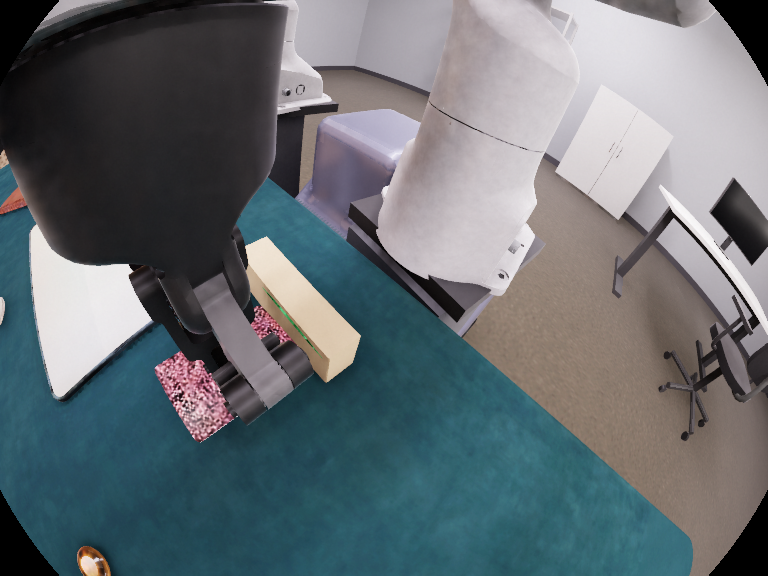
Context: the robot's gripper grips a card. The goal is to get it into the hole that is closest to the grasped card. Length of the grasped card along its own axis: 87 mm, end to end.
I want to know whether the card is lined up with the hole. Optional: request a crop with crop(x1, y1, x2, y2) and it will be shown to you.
crop(140, 200, 380, 440)
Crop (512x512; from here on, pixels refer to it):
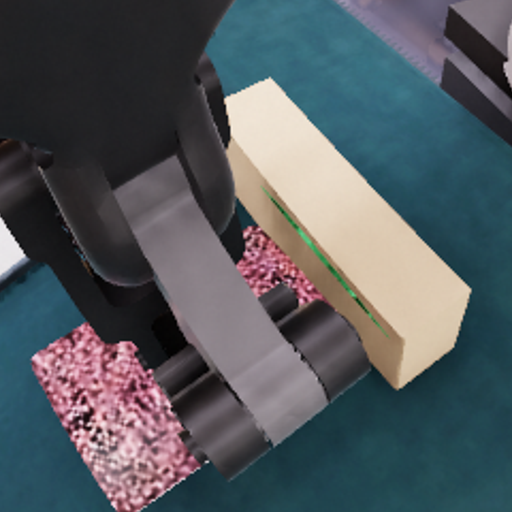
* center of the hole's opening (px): (318, 253)
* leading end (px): (307, 279)
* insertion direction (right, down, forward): [0.68, -0.46, 0.58]
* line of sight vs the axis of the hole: 73°
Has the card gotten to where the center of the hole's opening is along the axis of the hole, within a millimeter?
no
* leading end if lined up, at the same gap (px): (298, 265)
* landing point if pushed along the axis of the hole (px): (326, 267)
